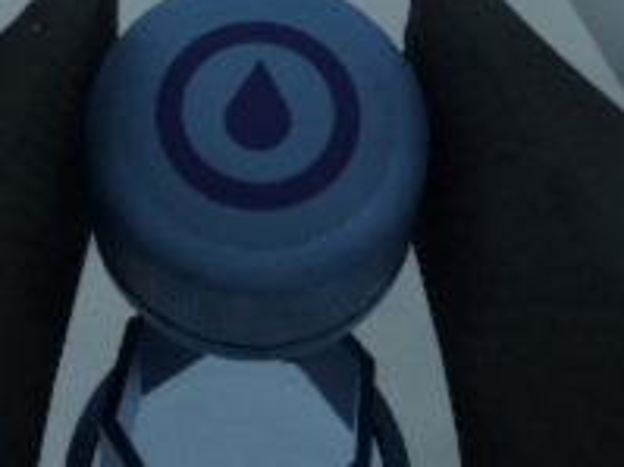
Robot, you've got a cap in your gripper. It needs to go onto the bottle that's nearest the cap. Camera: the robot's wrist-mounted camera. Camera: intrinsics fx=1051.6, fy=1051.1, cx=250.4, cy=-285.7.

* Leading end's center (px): (252, 183)
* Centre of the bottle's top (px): (241, 389)
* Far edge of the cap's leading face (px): (259, 42)
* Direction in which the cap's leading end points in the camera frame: [-0.03, 0.78, 0.63]
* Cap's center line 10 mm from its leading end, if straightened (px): (256, 102)
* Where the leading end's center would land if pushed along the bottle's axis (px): (249, 270)
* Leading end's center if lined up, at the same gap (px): (244, 296)
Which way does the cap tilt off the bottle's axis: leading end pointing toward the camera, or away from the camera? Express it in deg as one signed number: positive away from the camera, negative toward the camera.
16
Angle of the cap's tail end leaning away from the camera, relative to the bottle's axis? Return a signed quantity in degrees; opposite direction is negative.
-16
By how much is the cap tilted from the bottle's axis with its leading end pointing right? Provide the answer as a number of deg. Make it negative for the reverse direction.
-1
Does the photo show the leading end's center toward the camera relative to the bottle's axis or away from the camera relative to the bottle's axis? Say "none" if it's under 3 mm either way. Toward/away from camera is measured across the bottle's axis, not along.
Away
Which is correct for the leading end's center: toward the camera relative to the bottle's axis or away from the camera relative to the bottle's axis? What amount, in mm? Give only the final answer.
Away, 12.2 mm
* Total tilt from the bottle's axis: 16 degrees
